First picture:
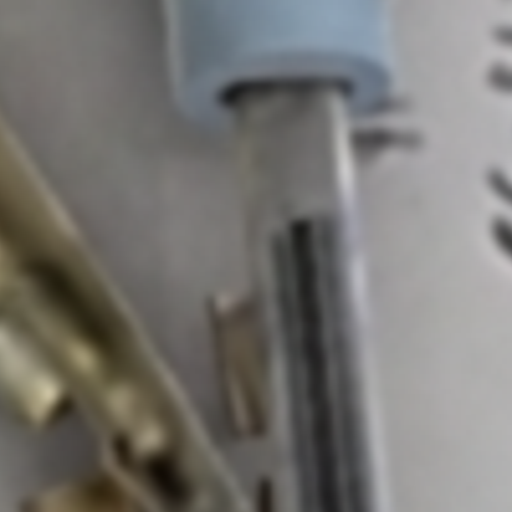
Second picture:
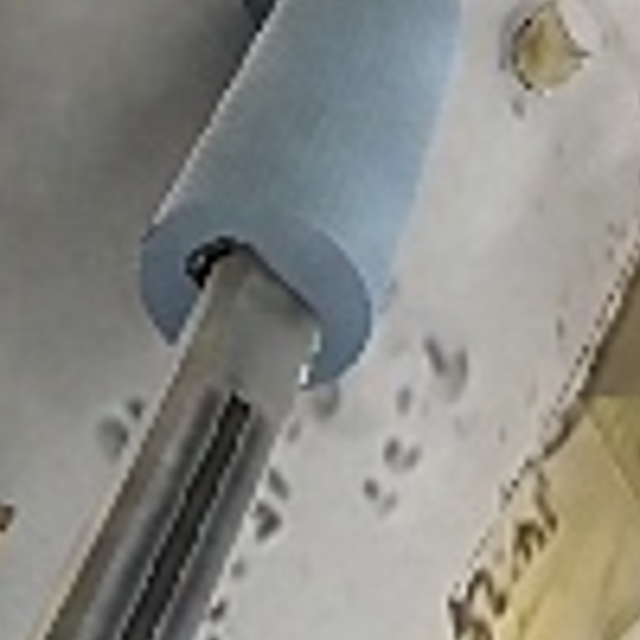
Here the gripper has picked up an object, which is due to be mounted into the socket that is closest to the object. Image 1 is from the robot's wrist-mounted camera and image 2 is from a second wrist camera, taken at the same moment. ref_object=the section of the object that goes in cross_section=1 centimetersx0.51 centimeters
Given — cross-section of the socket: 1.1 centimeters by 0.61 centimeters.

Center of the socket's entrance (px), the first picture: [285, 92]
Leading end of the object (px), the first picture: [287, 93]
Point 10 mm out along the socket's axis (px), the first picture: [295, 193]
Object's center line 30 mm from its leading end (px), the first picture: [321, 409]
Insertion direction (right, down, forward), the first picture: [-0.09, -0.99, 0.09]
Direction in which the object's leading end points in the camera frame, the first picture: [-0.09, -0.99, 0.08]
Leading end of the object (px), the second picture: [269, 298]
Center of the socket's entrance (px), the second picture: [252, 301]
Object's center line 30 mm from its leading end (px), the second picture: [138, 590]
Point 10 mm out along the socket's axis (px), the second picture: [216, 383]
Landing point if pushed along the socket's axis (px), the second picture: [272, 291]
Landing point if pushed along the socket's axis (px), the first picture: [286, 83]
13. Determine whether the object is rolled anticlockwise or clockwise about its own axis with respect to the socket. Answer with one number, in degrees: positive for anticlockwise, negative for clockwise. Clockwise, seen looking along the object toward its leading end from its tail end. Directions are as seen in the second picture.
11
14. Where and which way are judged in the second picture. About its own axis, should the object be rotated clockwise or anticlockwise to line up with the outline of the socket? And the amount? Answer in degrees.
Clockwise, 11°
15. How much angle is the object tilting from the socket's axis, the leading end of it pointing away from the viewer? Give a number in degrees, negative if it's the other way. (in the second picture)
-1
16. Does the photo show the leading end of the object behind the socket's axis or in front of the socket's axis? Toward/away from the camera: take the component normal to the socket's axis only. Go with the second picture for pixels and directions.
In front
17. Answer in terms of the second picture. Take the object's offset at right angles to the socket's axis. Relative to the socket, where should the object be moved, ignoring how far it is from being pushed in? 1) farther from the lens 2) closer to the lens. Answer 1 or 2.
1
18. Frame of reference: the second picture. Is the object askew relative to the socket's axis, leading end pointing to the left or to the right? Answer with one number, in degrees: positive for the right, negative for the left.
0
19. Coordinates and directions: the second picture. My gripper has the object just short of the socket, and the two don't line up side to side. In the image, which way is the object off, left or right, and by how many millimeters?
Right, 1 mm
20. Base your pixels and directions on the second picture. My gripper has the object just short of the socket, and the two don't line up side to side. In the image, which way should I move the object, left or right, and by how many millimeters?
Left, 1 mm
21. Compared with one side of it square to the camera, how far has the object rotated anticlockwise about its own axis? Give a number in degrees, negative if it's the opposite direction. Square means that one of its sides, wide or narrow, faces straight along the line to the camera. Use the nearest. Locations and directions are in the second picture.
-26
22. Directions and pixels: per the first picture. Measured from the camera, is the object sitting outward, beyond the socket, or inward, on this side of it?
Inward
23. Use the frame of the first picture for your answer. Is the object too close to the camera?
Yes.
